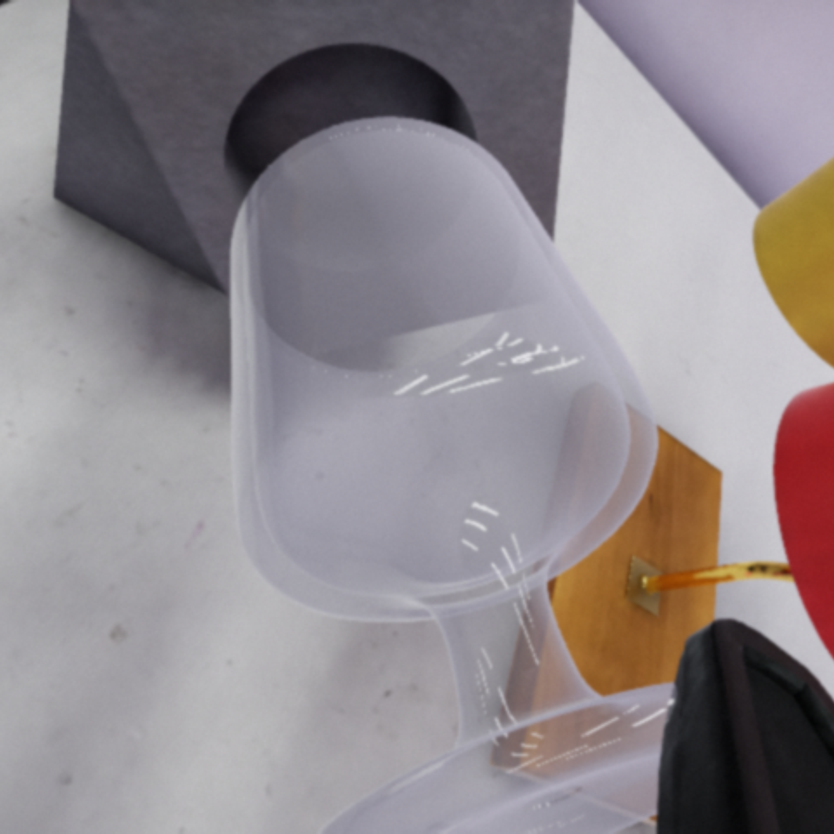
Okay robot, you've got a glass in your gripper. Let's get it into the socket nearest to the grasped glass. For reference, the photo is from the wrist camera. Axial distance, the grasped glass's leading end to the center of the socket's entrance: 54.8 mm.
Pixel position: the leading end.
(389, 267)
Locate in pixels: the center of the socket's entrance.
(358, 175)
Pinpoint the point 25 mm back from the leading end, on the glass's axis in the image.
(409, 335)
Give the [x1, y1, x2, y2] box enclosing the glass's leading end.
[230, 115, 528, 376]
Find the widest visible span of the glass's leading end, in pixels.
300
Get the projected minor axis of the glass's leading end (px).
258
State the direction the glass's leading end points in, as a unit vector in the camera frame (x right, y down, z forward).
[-0.27, -0.71, 0.65]
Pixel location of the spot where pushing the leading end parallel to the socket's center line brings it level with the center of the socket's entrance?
(349, 134)
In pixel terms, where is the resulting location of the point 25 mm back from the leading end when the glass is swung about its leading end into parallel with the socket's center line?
(413, 347)
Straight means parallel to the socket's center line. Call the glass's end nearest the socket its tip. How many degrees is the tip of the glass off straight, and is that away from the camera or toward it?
9°, away from the camera
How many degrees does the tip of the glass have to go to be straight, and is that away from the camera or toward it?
9°, toward the camera
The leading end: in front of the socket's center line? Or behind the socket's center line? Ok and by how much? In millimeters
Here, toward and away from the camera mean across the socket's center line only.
12.9 mm in front
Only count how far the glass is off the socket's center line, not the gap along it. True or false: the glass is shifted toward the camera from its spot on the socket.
True
